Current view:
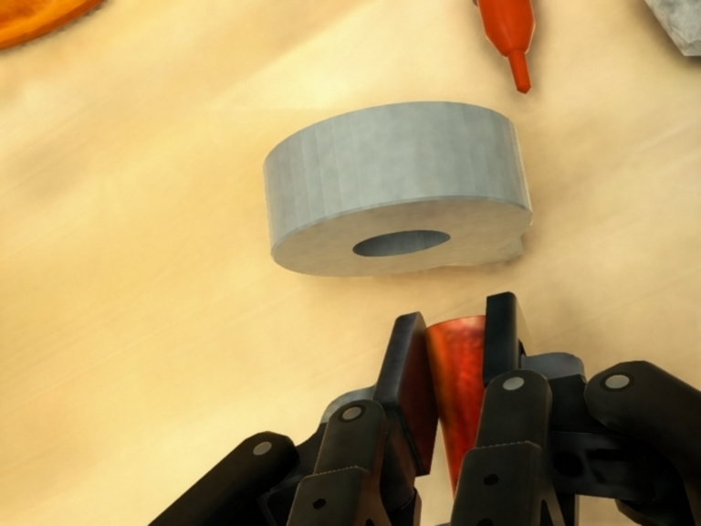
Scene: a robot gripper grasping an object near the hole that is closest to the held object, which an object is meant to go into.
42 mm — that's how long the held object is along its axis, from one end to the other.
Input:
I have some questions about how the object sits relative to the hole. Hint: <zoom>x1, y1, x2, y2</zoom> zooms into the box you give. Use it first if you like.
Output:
<zoom>290, 170, 620, 500</zoom>
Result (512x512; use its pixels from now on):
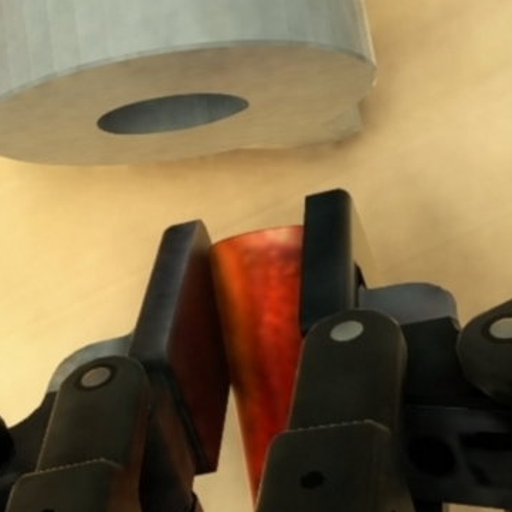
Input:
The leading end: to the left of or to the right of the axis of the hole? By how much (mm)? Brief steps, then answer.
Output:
Leading end at [270, 237], hole at [172, 114]
Gap along the axis ≈ 20.8 mm
Pushed straight in, it lands at [249, 111]
Its miss has a component of 76.5 px to the right
Scale that way ≈ 6.27 px/mm
Offset = 76.5 / 6.27 = 12.2 mm
So: right, 12.2 mm
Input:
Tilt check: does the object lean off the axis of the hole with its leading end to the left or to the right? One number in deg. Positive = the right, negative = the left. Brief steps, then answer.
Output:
Leading end at [270, 237]
20 mm back along its center line: [293, 364]
If it were straight, that would be at [290, 364]
The difference has a component of 2.3 px to the right
At about 6.58 px/mm, that's 2.3 / 6.58 = 0.3 mm
Its back end leans asin(0.3 / 20) = 1° that way, so its leading end points to the left
So: -1
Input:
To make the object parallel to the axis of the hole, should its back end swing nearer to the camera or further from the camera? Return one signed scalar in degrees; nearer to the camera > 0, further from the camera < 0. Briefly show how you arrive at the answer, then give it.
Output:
If it were straight, the object would be seen about 81° from end-on
It's seen about 81° from end-on
Its back end leans 81 - 81 = 0°
So: 0
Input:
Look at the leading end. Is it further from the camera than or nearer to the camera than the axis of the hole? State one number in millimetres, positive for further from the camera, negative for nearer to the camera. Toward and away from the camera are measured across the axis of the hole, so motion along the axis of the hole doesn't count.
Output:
5.4
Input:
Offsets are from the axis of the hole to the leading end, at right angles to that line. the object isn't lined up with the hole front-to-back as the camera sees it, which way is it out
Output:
back, away from the camera
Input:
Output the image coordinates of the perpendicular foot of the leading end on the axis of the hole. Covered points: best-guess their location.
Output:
[191, 243]
